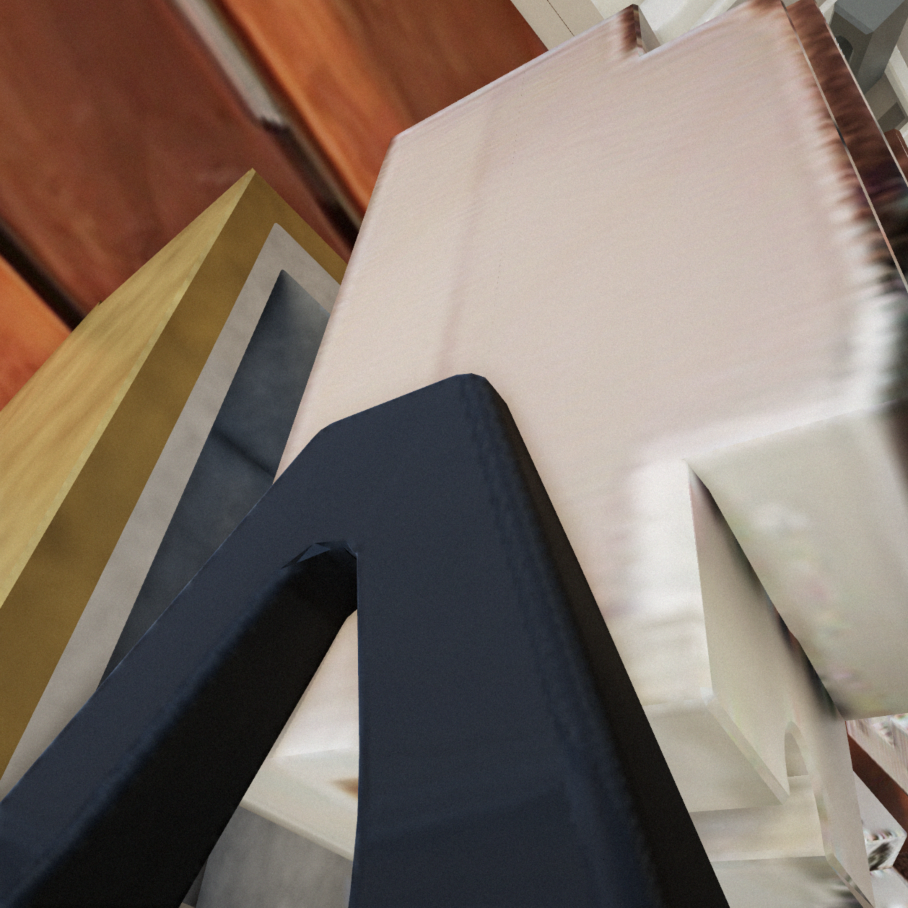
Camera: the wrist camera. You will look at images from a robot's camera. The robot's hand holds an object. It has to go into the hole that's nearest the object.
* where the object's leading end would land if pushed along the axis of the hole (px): [302, 531]
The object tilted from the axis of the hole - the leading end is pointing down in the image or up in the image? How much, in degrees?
up, 9°
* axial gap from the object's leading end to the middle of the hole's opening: 19.3 mm
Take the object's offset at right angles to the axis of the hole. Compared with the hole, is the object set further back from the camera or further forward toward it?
Further forward
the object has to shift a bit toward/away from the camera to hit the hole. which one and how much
away, 1.4 mm
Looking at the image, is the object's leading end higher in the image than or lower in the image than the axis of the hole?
higher
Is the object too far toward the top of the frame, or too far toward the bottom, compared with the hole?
Too far toward the top
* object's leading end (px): [427, 462]
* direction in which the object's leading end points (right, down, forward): [-0.83, 0.29, 0.47]
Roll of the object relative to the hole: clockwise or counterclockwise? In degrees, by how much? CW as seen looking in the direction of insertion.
counterclockwise, 3°
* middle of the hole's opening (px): [321, 551]
